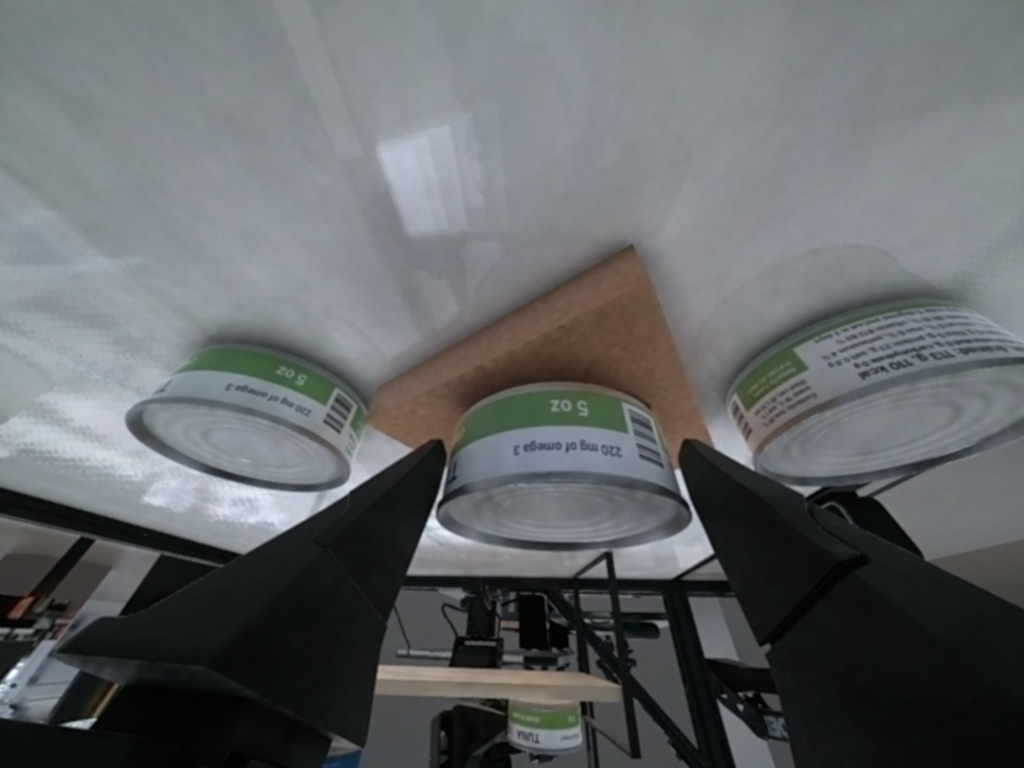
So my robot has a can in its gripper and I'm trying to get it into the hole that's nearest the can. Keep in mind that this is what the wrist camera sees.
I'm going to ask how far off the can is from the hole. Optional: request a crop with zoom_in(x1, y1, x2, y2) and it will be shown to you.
zoom_in(320, 270, 710, 660)
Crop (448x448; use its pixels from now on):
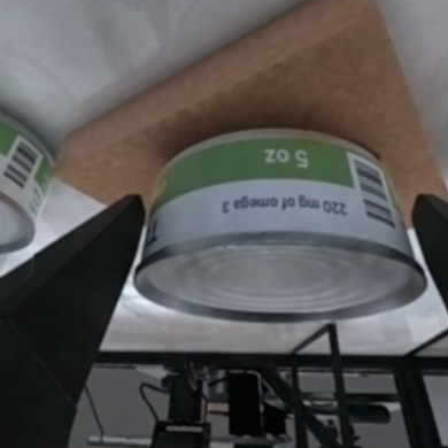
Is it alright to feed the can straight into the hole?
Not yet. Shift the can 5 mm right and 15 mm away from the camera. Then push it straight in.
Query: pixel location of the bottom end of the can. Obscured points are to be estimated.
(267, 194)
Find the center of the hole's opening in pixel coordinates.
(281, 195)
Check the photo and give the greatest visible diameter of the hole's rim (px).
211 px
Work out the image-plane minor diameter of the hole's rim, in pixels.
108 px
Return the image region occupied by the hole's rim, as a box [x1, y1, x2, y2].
[179, 129, 390, 237]
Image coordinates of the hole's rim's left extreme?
(182, 200)
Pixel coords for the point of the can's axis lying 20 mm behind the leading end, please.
(270, 248)
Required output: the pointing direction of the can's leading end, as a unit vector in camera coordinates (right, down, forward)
[0.04, -0.78, 0.63]
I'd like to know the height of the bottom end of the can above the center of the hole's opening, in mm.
8 mm
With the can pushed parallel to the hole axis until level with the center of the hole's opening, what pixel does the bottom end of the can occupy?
(266, 175)
